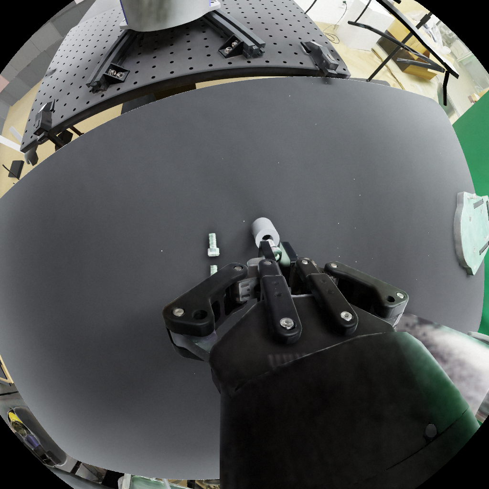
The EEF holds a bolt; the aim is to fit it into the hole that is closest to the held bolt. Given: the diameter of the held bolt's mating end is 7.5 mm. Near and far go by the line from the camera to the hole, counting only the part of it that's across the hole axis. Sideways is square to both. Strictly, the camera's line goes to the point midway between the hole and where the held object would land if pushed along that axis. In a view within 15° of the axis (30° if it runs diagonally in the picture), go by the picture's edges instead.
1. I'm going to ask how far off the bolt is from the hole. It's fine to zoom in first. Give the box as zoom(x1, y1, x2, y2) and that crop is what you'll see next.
zoom(220, 190, 320, 290)
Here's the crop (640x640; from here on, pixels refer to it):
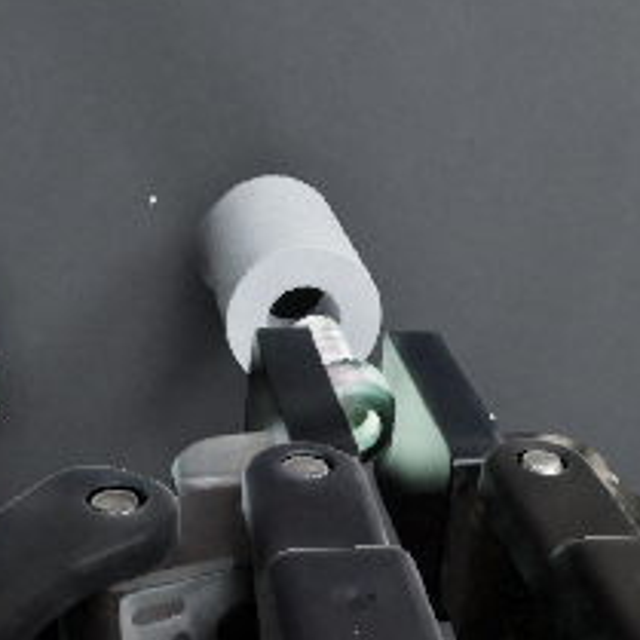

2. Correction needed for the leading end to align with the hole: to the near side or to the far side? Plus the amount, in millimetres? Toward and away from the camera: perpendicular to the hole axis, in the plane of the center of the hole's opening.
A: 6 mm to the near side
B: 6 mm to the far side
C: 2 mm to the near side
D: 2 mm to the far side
C

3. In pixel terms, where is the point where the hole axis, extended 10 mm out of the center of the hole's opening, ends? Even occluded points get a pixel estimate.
(315, 349)

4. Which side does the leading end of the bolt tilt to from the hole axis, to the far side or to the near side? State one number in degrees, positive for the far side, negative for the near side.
-6

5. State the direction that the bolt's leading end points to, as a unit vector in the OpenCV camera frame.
[-0.11, -0.47, 0.88]

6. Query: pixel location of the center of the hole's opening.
(304, 321)

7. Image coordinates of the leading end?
(314, 339)

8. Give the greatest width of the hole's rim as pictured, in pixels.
76 px

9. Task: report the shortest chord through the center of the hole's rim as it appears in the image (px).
69 px
